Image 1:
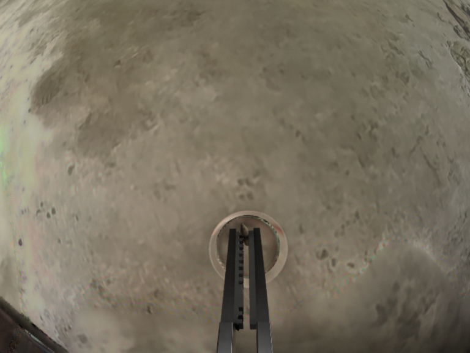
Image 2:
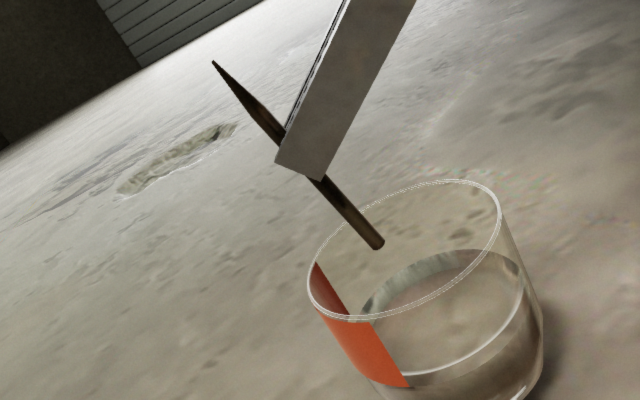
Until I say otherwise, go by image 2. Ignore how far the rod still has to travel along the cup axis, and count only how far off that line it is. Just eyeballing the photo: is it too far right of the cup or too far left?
It's too far left.
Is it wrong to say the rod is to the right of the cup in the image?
Yes
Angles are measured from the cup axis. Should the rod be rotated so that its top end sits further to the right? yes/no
yes
